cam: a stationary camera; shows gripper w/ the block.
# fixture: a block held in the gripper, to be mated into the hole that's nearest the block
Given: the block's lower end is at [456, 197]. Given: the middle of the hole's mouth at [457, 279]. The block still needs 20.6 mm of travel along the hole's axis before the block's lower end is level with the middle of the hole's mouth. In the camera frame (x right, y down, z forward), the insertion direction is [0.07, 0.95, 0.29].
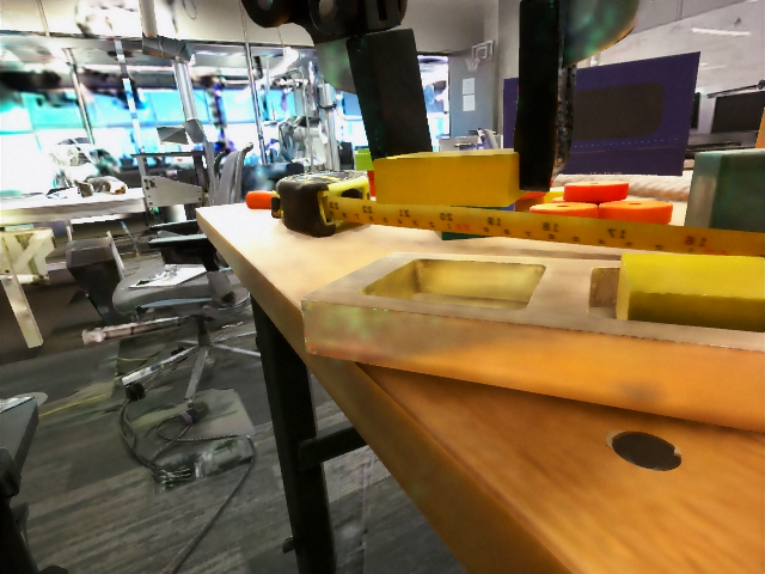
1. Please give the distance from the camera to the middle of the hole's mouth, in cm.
11.1 cm
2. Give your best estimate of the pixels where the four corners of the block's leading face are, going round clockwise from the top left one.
[375, 204], [418, 190], [533, 190], [511, 207]
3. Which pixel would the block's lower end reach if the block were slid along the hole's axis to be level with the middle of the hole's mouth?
[458, 276]
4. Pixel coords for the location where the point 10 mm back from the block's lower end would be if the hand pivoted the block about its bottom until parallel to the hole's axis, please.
[456, 155]
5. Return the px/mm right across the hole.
3.9
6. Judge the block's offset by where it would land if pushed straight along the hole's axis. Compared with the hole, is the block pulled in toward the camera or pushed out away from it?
Pushed out
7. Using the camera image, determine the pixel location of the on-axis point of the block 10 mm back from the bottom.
[456, 155]
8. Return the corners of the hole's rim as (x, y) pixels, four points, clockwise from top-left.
[354, 296], [415, 258], [547, 264], [524, 312]
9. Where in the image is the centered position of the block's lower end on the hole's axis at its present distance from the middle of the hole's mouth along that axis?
[456, 198]
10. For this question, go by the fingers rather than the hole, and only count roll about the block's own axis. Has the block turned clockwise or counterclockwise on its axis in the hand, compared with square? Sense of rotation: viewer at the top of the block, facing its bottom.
Counterclockwise
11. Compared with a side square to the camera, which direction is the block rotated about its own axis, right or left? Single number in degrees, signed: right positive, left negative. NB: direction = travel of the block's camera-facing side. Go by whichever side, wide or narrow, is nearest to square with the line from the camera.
-18.6
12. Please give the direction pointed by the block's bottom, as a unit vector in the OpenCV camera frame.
[0.06, 0.94, 0.34]
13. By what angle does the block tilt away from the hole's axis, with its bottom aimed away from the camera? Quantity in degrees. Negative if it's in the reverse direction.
2.5
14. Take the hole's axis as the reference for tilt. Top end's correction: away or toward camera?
away
